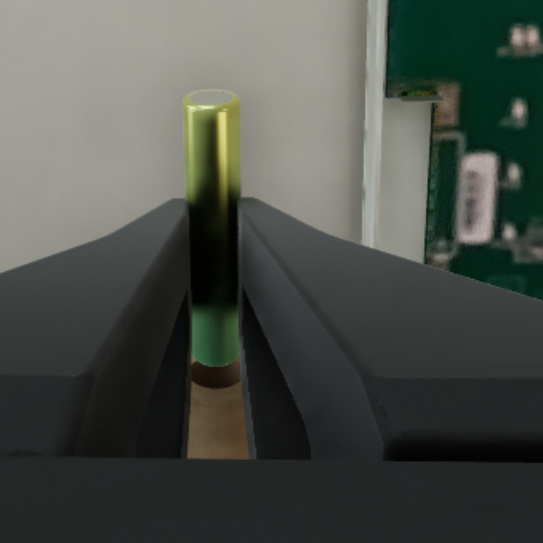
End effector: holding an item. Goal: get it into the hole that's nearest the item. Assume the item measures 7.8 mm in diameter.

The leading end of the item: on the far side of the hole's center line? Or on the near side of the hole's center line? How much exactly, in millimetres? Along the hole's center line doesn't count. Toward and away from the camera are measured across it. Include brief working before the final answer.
Leading end at (215, 356), hole at (216, 371)
Gap along the axis ≈ 6.2 mm
Pushed straight in, it lands at (216, 391)
Its miss has a component of 19.6 px to the near side
Scale that way ≈ 3.78 px/mm
Offset = 19.6 / 3.78 = 5.2 mm
Final answer: 5.2 mm to the near side

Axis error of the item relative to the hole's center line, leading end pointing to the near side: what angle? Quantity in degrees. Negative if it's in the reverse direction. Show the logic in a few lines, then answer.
If it were straight, the item would be seen about 57° from end-on
It's seen about 52° from end-on
Its tail end leans 57 - 52 = 5° to the near side, so its leading end points to the far side
Final answer: -5

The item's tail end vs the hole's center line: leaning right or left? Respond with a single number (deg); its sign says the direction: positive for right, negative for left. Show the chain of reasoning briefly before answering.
Leading end at (215, 356)
30 mm back along its center line: (212, 176)
If it were straight, that would be at (209, 169)
The difference has a component of 3.0 px right
At about 7.22 px/mm, that's 3.0 / 7.22 = 0.4 mm
Its tail end leans asin(0.4 / 30) = 1° that way, so its leading end points left
Final answer: 1
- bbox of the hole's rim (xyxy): [188, 356, 244, 388]
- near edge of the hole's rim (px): (216, 388)
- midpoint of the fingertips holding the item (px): (213, 238)
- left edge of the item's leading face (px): (189, 356)
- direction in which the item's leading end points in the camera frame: [0.04, 0.93, 0.37]
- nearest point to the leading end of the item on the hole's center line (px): (214, 337)
